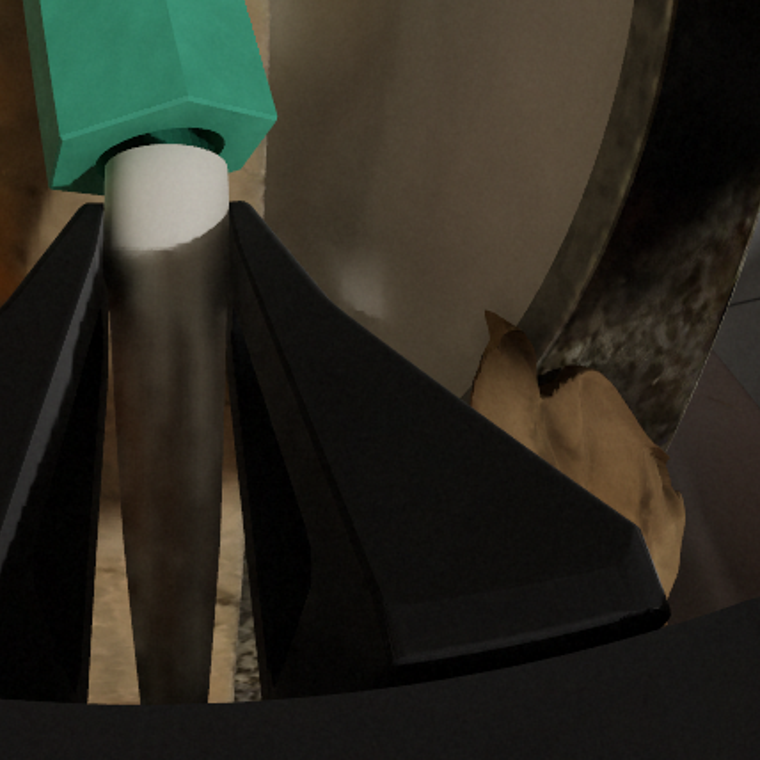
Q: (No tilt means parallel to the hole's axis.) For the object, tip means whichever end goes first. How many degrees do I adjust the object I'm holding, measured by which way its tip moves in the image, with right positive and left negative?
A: -10°
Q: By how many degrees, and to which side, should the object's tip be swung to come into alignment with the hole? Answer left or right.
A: 10 degrees, left
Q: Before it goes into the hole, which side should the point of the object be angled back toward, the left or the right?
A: It should be angled back toward the left.
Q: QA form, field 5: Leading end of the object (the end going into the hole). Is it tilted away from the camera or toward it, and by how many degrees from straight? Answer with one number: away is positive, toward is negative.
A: 4°
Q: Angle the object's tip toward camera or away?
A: toward
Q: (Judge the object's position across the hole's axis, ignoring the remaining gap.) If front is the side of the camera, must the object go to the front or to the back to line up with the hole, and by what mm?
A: To the back, 2.2 mm.
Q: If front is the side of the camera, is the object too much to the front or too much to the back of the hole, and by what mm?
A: Too much to the front, 2.2 mm.
